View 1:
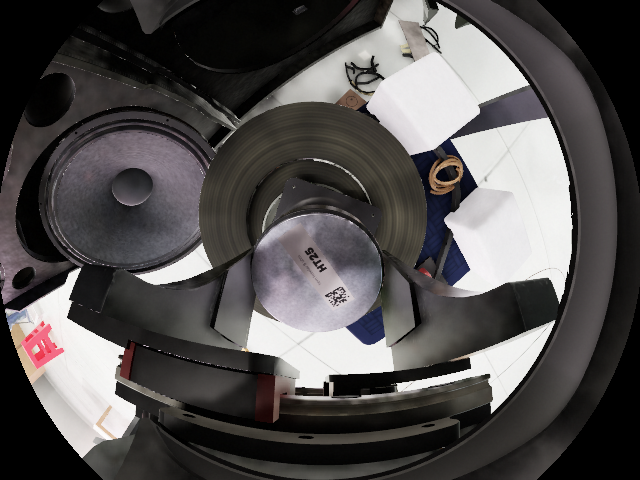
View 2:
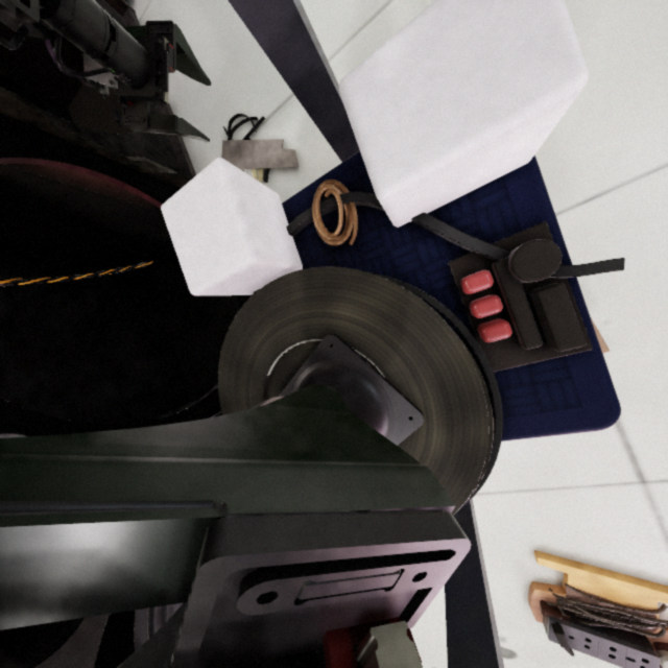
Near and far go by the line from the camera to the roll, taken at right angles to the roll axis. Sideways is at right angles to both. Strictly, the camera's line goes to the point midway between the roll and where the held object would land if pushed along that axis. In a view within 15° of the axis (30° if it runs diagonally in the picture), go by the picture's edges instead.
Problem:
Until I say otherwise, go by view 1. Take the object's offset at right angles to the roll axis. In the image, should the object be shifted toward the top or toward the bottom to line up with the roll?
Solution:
Toward the top
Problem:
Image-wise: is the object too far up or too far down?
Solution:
Too far down
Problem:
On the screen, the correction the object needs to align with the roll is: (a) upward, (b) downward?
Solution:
(a) upward
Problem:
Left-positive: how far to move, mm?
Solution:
10.1 mm
